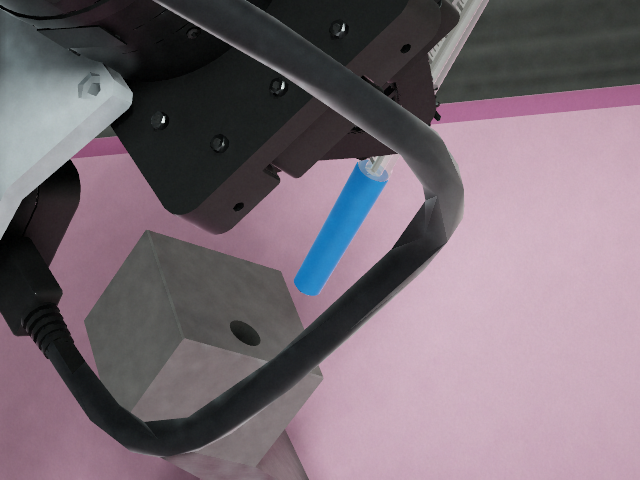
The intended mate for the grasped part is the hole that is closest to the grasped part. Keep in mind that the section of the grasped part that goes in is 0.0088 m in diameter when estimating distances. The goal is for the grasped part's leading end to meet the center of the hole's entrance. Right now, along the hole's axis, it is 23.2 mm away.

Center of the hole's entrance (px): [245, 333]
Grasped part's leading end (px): [305, 287]
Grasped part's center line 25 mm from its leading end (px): [346, 217]
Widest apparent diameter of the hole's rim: 36 px
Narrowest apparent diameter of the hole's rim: 18 px
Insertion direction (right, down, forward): [-0.53, 0.72, 0.44]
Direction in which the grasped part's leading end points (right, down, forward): [-0.42, 0.73, 0.54]
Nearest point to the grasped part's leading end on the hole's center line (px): [290, 271]
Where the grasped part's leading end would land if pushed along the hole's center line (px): [259, 349]

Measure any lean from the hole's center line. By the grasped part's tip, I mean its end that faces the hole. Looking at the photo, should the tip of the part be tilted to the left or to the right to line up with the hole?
To the left.

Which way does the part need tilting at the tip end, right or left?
Left

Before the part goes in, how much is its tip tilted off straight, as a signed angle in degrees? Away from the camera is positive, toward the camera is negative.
+7°

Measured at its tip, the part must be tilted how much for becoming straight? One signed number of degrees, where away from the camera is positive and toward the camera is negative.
-7°

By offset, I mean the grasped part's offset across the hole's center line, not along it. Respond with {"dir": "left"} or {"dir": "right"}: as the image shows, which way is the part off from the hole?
{"dir": "right"}

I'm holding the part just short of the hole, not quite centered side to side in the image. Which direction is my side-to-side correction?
Leftward.

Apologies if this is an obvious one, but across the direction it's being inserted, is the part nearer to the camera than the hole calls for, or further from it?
nearer

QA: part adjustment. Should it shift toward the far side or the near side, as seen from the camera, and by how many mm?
Far side, 2.2 mm
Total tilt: 9°
